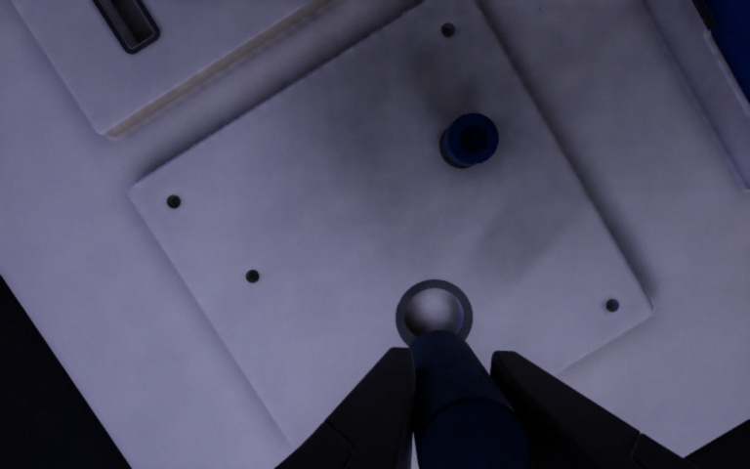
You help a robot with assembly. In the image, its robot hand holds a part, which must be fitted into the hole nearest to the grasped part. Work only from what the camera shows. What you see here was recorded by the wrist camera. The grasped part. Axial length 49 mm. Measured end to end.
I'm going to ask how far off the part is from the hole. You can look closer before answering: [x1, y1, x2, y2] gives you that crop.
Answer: [280, 199, 550, 469]
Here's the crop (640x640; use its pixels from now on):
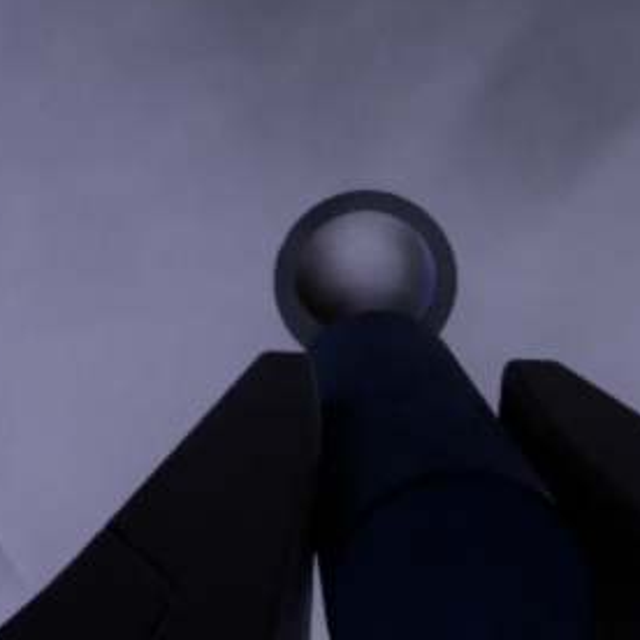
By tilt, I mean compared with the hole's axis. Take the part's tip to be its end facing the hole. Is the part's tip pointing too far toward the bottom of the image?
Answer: Yes
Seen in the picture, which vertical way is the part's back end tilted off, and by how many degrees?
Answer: Up, 3.0°
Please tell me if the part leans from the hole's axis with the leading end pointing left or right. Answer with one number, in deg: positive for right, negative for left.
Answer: +1.5
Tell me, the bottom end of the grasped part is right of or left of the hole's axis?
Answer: Left
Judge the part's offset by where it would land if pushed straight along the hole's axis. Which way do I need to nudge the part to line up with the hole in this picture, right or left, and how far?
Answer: Right, 3 mm
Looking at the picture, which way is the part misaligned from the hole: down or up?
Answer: Down
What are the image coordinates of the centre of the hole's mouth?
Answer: [365, 281]
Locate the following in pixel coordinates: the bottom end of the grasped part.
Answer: [377, 392]
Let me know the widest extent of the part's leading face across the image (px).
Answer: 168 px
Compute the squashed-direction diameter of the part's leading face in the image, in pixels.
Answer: 165 px
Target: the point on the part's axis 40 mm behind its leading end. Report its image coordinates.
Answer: [439, 548]
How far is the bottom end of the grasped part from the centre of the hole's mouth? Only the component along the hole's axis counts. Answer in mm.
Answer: Hard to tell from nearly end-on: about 27 to 44 mm. A look from the side would help.
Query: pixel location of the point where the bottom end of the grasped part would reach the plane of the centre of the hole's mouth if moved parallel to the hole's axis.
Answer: [343, 309]
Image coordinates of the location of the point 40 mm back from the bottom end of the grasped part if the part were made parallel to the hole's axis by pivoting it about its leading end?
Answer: [454, 579]
